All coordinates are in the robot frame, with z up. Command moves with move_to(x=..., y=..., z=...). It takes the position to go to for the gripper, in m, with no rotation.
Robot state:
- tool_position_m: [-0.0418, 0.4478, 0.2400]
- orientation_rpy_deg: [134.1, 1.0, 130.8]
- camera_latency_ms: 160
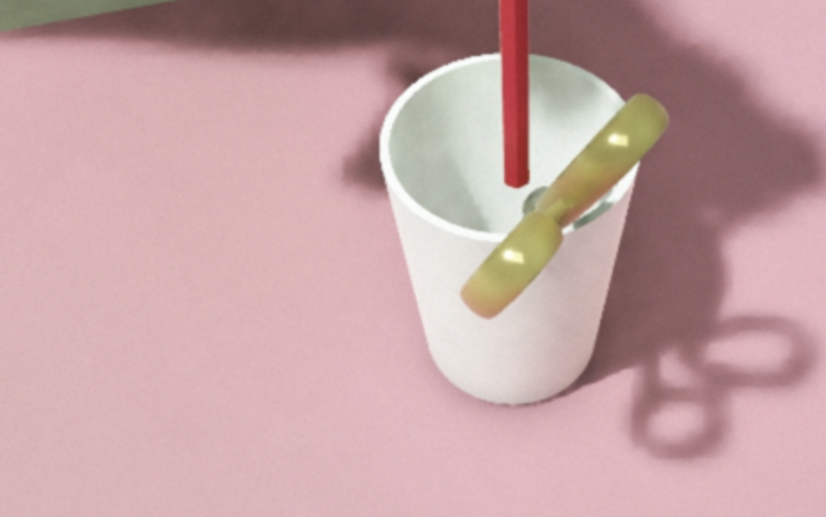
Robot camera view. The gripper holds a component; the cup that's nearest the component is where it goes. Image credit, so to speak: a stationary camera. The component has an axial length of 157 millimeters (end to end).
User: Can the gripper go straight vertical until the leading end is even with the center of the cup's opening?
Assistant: move_to(x=-0.0418, y=0.4478, z=0.2398)

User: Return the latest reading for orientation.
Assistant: [134.1, 1.0, 130.8]

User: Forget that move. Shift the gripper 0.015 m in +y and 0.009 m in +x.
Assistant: move_to(x=-0.0328, y=0.4628, z=0.2400)
